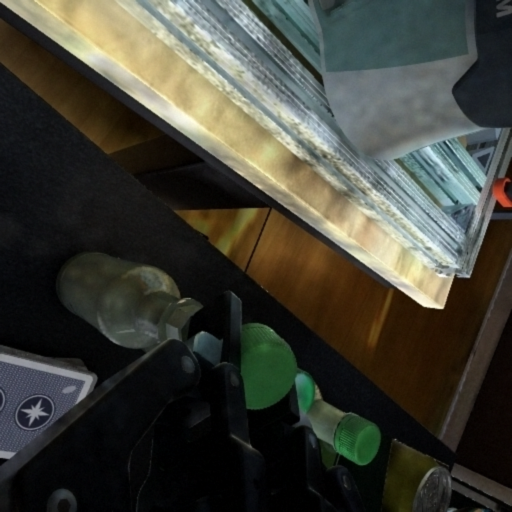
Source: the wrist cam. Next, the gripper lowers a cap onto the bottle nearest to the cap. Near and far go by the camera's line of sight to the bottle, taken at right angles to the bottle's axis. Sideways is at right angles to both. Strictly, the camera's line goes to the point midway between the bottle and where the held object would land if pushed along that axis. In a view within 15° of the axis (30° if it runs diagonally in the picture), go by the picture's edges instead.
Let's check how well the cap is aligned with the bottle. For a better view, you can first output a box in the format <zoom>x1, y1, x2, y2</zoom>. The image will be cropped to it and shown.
<zoom>110, 290, 300, 480</zoom>
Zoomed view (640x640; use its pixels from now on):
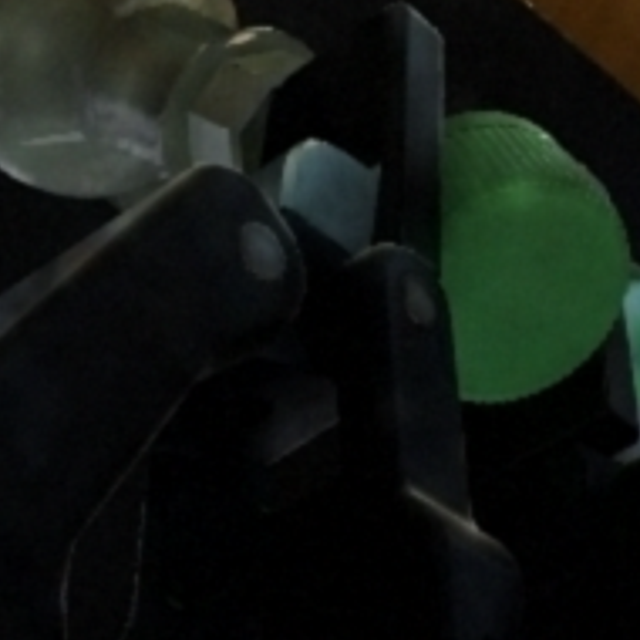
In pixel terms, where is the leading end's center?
(465, 220)
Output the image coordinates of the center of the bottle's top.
(299, 145)
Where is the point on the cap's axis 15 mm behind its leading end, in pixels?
(517, 291)
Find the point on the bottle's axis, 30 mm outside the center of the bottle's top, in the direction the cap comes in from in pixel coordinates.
(430, 205)
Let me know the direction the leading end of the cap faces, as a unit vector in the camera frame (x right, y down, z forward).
[-0.37, -0.28, 0.89]
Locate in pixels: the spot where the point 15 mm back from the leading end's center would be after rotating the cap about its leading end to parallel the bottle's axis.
(551, 260)
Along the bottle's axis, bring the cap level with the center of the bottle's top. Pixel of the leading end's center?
(299, 144)
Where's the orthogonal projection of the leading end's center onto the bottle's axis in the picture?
(465, 221)
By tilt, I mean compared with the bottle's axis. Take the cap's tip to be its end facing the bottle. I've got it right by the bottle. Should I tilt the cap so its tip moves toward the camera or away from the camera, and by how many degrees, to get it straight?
Tip toward the camera, 8°
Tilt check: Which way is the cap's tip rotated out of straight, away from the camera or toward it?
The tip is rotated 8° away from the camera.
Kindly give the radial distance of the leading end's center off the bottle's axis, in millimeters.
0.1 mm
